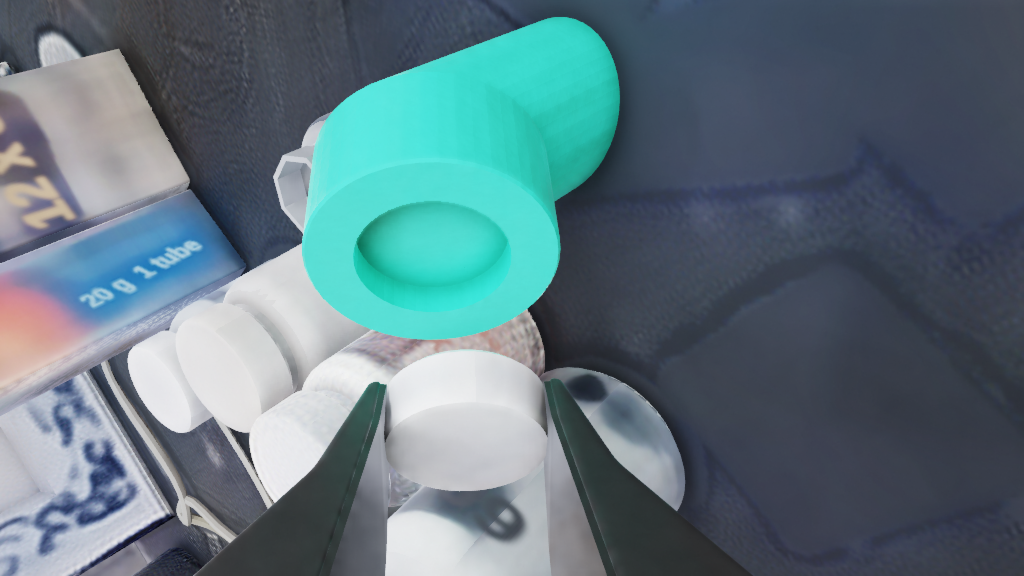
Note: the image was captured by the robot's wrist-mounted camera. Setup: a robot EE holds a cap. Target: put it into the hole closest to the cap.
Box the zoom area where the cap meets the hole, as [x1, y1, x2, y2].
[350, 180, 720, 550]
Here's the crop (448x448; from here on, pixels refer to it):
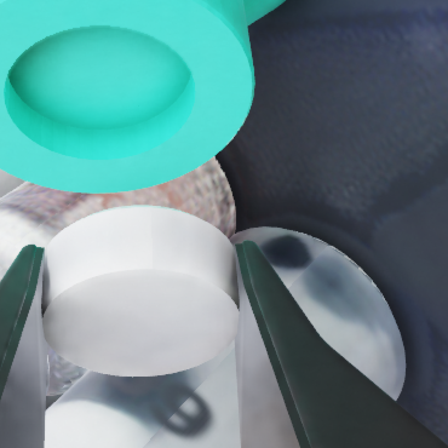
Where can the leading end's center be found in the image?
(139, 259)
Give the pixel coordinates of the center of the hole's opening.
(100, 97)
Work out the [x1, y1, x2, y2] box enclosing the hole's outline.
[4, 25, 194, 159]
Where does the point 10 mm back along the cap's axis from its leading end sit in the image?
(140, 321)
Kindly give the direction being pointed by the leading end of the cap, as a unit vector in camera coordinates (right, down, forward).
[-0.05, -0.74, 0.67]
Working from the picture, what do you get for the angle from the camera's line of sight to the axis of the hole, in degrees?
46 deg
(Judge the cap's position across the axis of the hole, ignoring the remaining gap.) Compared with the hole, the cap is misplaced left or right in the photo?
Right
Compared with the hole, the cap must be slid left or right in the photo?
Left
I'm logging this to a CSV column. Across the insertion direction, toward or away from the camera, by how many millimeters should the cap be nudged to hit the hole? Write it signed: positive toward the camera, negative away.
1.6
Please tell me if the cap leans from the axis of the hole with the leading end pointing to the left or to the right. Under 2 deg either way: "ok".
ok
